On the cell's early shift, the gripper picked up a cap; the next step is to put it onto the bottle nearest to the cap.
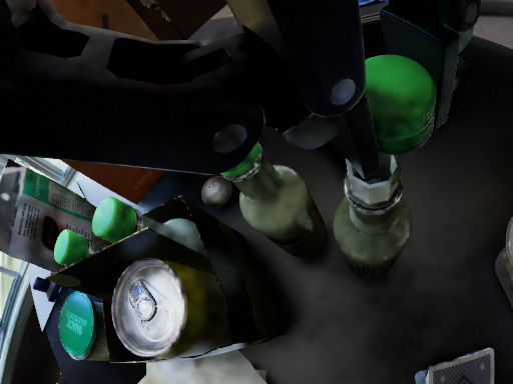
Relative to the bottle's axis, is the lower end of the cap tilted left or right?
Right
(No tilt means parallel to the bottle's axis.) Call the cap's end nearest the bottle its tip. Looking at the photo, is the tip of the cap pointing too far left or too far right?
It's pointing too far right.
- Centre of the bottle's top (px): (373, 162)
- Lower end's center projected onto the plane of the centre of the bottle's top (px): (391, 151)
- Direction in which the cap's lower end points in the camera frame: [0.47, 0.36, 0.81]
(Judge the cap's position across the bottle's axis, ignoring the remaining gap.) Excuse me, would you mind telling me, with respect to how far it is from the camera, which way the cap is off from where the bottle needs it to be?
Too far from the camera
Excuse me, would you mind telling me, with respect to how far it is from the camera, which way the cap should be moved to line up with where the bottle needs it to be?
Nearer the camera
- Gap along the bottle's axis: 0.017 m
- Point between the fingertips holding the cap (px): (390, 131)
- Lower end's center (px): (392, 121)
